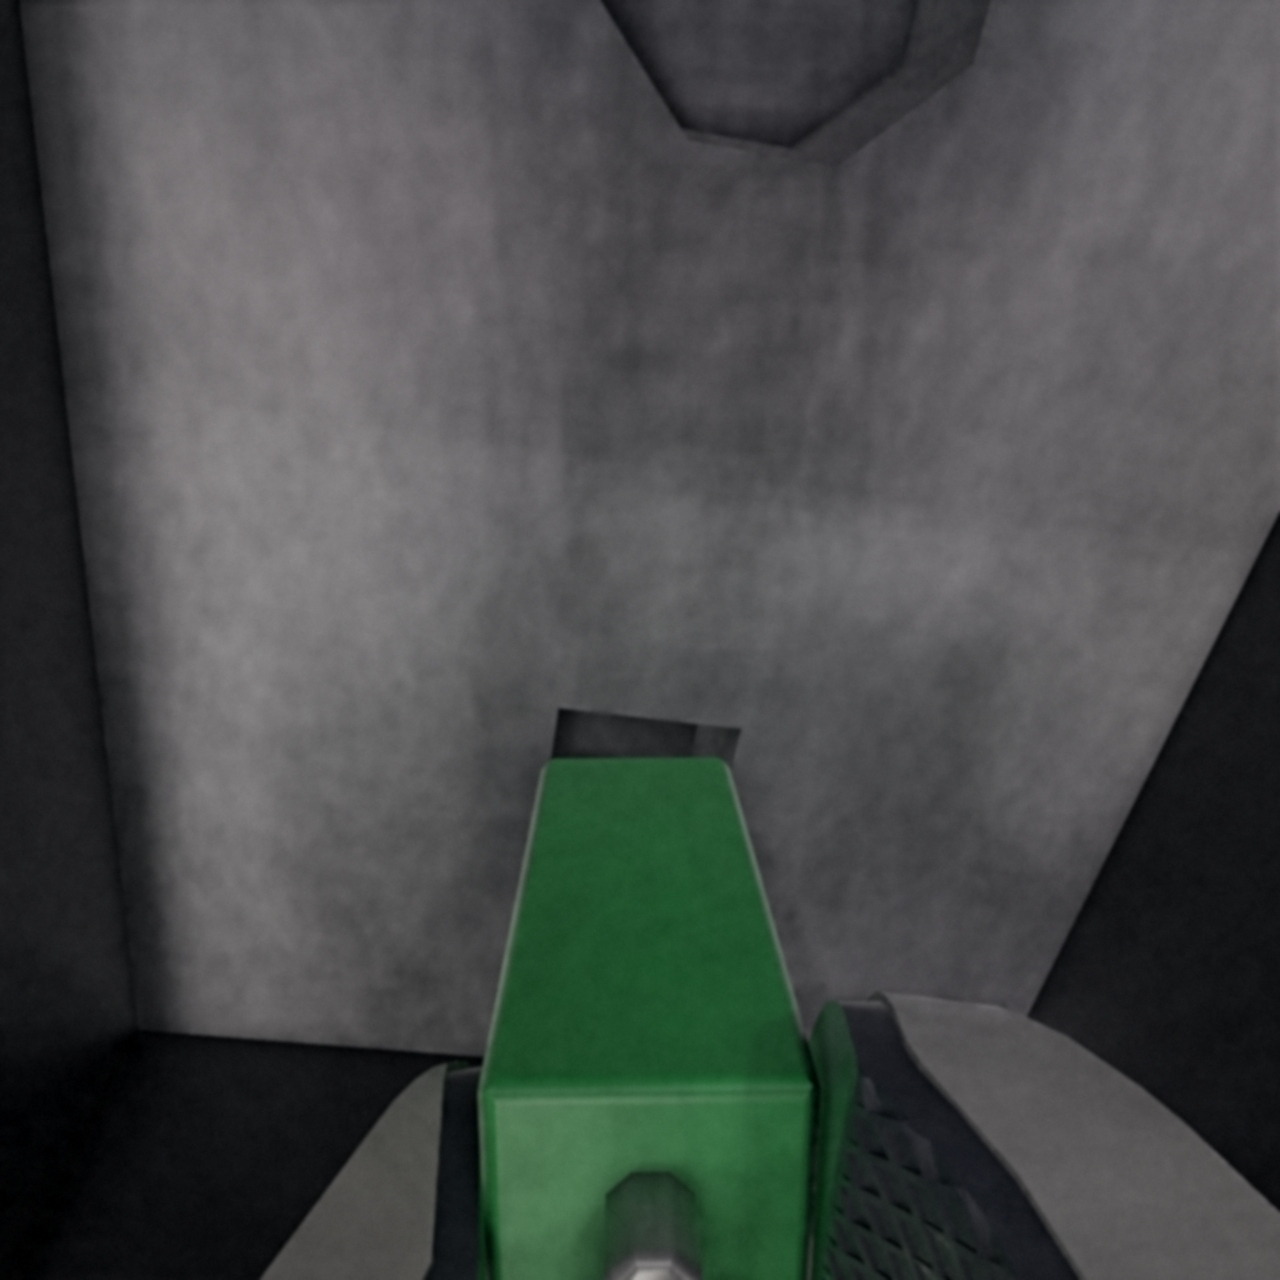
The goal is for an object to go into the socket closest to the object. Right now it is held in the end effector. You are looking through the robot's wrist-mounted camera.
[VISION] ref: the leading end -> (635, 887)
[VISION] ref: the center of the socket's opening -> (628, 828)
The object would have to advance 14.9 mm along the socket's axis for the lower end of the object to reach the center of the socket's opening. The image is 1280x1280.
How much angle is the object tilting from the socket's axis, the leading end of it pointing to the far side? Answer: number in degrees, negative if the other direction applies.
15
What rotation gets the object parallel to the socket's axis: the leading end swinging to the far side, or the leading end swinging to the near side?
near side
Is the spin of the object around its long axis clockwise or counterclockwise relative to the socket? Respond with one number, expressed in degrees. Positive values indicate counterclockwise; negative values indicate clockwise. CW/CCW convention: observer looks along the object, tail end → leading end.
9
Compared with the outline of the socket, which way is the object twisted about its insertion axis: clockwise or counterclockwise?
It's twisted counterclockwise.
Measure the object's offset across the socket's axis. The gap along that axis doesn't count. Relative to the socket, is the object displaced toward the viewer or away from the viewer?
Toward the viewer
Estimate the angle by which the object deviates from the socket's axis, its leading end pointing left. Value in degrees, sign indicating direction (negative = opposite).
0
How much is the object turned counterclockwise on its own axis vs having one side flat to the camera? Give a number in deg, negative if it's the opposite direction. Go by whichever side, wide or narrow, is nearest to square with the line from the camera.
-2
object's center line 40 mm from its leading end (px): (645, 1177)
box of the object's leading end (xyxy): [542, 753, 728, 1013]
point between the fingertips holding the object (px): (638, 1060)
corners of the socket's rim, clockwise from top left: (556, 706), (742, 728), (690, 933), (526, 917)
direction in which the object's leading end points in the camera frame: [-0.02, -0.25, 0.97]
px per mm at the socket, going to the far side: 6.5
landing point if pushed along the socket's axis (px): (631, 799)
